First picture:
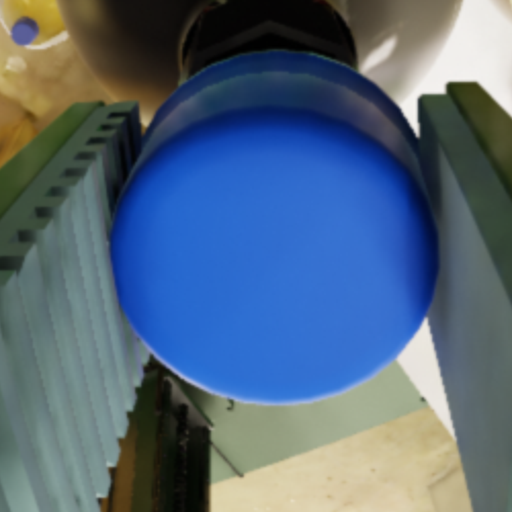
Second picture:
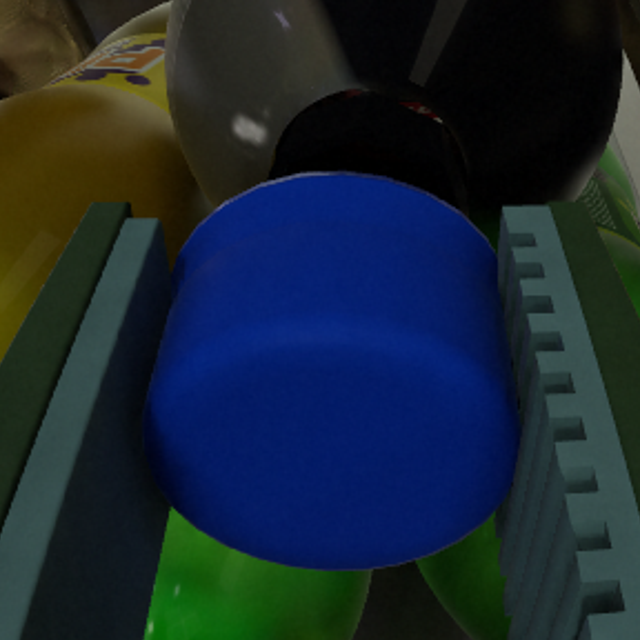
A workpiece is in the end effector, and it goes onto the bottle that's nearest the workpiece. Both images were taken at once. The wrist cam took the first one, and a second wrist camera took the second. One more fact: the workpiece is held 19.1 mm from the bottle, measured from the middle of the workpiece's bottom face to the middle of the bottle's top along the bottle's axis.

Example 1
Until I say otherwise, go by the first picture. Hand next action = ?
Swing the workpiece's tail end 4° right and 10° to the far side, pivoting on its leading end. Then guide it straight on.
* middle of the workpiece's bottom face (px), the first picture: (279, 195)
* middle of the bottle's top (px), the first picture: (272, 115)
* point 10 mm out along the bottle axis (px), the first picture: (275, 153)
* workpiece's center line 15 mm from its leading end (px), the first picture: (274, 258)
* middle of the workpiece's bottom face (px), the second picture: (338, 320)
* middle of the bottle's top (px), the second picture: (357, 234)
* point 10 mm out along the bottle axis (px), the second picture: (348, 275)
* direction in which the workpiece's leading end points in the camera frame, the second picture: [0.03, -0.52, 0.85]
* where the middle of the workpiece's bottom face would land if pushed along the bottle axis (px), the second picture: (356, 233)
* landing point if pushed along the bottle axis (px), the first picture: (273, 116)

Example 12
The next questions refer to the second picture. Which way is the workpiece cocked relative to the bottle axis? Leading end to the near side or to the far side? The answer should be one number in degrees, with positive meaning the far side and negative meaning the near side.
-9

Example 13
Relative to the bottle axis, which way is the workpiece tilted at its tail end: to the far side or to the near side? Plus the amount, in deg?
far side, 9°
